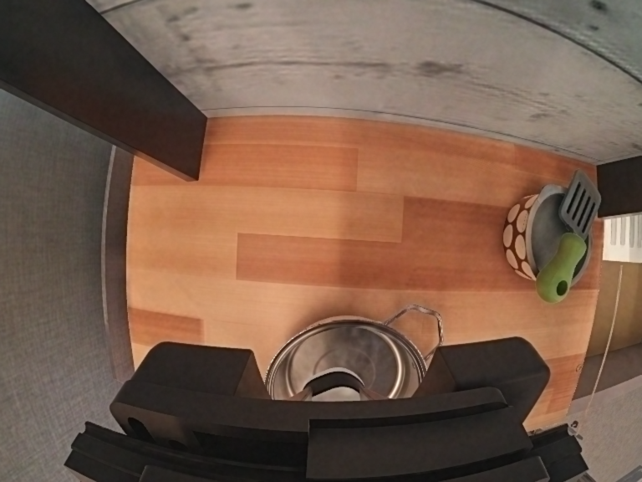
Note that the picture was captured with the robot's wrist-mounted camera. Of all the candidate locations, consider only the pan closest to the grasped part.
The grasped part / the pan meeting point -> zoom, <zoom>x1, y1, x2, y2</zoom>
<zoom>80, 102, 460, 482</zoom>
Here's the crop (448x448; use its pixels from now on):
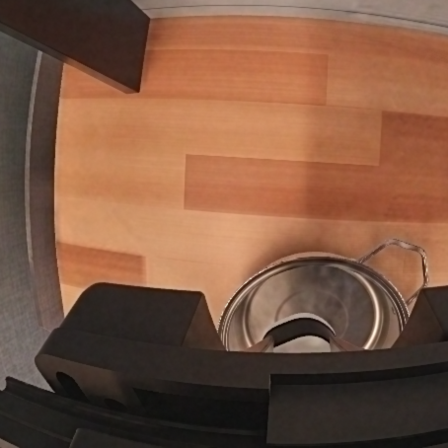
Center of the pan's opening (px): (315,348)
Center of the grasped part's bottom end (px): (299,343)
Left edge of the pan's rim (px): (219,354)
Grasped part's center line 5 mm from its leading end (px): (299,347)
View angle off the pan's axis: 32°
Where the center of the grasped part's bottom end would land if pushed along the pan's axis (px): (299,341)
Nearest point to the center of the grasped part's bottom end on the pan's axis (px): (315,350)
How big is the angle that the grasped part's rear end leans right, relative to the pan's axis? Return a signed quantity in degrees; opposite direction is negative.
1
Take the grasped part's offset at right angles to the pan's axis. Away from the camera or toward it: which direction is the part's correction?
Away from the camera.
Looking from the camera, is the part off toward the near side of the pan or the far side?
Near side
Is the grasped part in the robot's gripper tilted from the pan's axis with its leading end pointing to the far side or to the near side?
Far side
